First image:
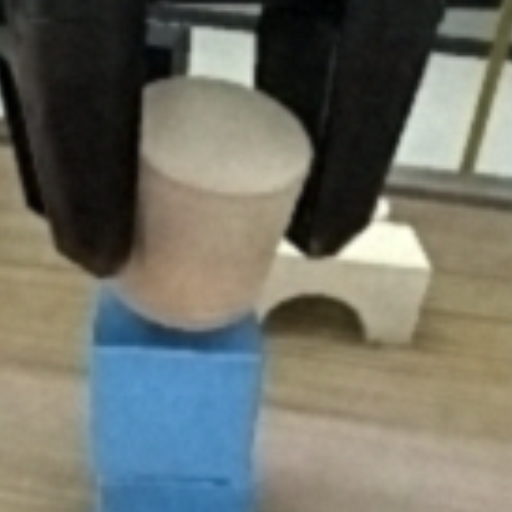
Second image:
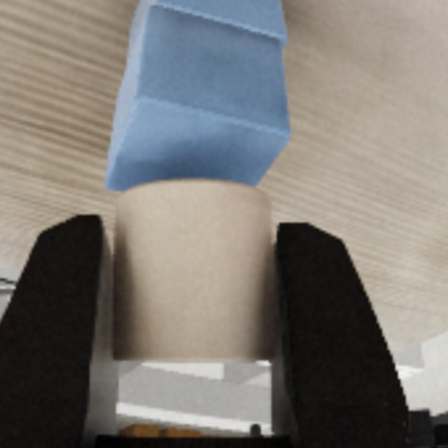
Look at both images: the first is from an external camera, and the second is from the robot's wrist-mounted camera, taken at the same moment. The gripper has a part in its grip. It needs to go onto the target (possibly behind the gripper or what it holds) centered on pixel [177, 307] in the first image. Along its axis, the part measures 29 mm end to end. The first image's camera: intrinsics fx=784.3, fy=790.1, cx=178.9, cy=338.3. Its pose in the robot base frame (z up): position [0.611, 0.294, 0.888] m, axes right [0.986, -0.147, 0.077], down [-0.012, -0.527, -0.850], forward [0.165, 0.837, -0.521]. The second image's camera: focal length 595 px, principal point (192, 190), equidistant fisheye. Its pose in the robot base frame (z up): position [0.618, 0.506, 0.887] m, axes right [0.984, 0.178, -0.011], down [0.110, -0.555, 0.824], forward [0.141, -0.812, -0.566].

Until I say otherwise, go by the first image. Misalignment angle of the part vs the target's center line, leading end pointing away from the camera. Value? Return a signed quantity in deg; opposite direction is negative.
17
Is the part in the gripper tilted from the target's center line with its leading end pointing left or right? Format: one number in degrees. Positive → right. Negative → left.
-7
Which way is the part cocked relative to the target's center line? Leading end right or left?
left
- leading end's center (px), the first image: (182, 269)
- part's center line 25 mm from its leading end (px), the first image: (213, 153)
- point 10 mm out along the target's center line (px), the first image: (182, 257)
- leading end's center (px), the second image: (193, 200)
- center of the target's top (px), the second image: (192, 166)
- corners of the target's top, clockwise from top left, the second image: (136, 101), (294, 138), (235, 217), (102, 192)
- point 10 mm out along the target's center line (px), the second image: (191, 211)
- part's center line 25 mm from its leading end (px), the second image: (193, 337)
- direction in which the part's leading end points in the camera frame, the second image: [0.00, -0.96, 0.27]
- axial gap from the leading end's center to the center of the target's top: 7.6 mm
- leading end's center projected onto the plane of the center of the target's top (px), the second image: (194, 167)
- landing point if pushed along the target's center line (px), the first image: (179, 307)
